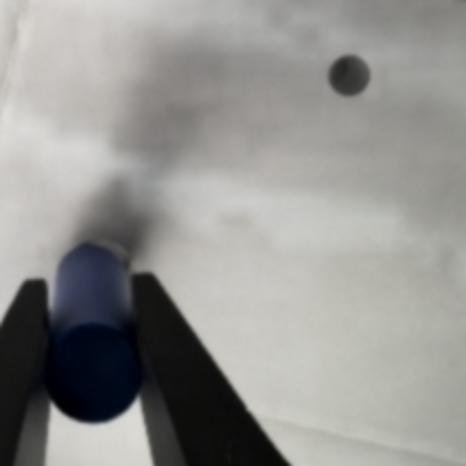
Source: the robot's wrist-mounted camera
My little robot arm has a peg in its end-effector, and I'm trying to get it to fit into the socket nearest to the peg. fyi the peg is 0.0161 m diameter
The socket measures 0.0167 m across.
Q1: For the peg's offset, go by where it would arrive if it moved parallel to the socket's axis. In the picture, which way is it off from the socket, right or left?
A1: left
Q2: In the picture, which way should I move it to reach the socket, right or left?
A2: right
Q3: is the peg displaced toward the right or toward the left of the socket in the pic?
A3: toward the left
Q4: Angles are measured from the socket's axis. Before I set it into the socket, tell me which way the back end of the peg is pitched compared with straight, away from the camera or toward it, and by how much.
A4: Toward the camera by 7°
